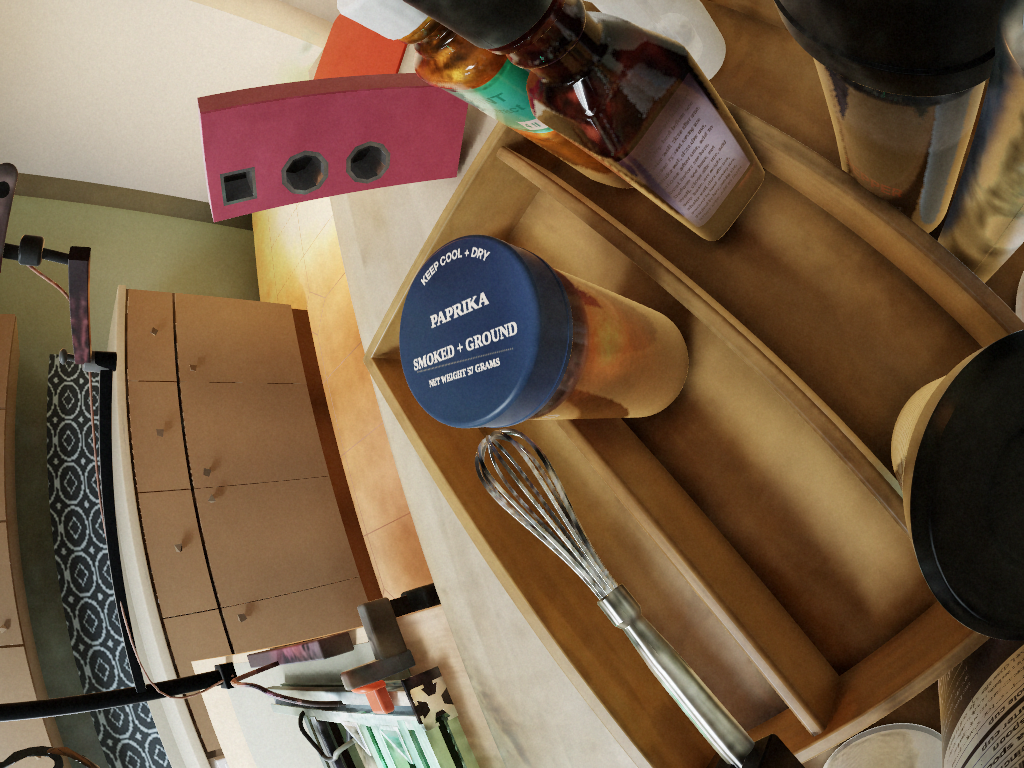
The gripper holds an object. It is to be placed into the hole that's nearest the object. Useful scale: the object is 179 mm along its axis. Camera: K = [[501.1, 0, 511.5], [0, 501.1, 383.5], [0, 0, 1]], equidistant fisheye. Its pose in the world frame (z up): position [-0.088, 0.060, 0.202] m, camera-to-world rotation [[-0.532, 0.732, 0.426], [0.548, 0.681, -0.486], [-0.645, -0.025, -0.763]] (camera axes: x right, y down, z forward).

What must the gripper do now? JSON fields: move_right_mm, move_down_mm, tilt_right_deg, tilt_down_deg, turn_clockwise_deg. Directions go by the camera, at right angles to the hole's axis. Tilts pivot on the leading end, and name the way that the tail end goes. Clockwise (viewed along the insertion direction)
{"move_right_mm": -0.2, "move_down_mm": 2.5, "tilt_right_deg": -2, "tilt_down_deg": -4, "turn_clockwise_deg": 0}
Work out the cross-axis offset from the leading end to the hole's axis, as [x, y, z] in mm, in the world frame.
[2.0, 0.0, -1.5]
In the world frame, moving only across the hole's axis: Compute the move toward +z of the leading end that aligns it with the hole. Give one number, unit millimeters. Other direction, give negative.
-1
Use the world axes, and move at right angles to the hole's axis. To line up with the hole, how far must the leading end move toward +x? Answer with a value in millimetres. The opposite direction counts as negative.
2
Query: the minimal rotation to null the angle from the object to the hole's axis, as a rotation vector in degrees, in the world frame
[4, 0, 2]
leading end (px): (489, 436)
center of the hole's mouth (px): (305, 172)
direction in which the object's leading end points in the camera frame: [-0.57, -0.70, 0.42]
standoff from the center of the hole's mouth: 191 mm
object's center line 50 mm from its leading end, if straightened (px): (595, 578)
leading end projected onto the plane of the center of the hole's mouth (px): (304, 169)
